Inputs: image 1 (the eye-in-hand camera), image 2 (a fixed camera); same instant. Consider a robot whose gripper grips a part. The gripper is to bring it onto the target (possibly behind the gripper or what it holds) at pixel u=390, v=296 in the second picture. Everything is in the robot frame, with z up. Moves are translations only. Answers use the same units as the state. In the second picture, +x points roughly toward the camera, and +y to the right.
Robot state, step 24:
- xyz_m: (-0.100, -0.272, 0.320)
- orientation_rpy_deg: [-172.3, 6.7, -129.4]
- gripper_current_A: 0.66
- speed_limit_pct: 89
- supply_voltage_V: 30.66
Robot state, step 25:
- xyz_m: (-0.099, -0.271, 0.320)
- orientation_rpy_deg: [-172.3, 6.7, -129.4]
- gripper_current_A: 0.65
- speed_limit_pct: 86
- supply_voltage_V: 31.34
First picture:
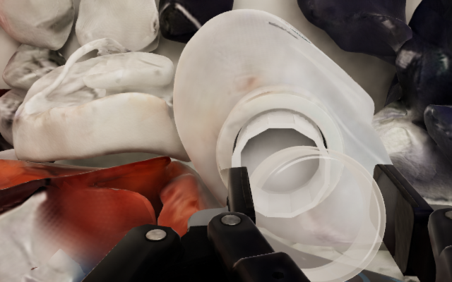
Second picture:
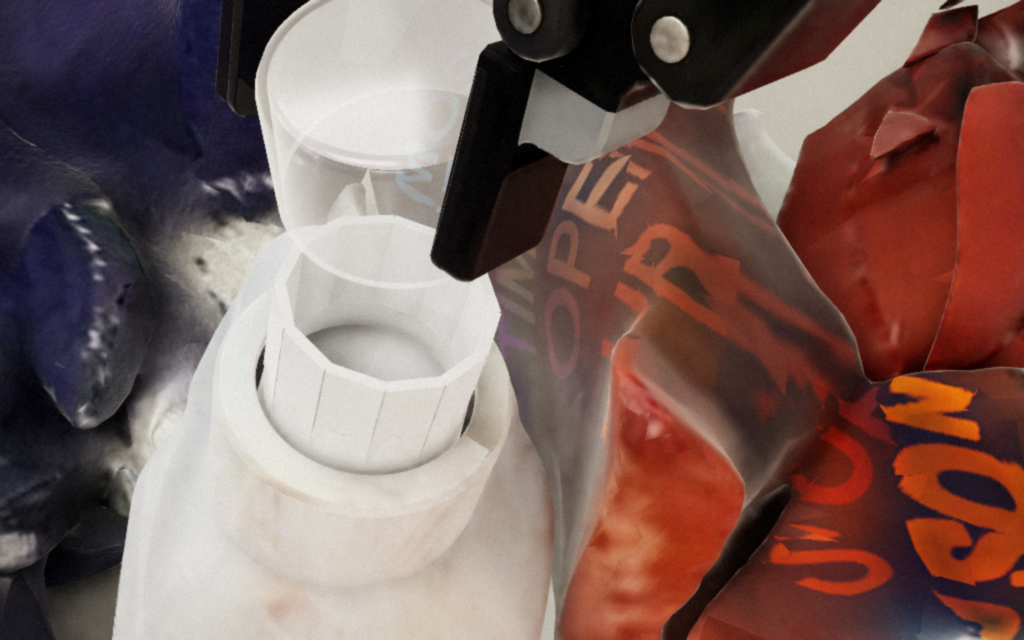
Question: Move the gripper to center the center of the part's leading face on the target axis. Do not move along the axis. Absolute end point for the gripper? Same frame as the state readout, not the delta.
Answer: (-0.086, -0.270, 0.320)
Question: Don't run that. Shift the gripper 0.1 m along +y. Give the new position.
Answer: (-0.099, -0.171, 0.320)
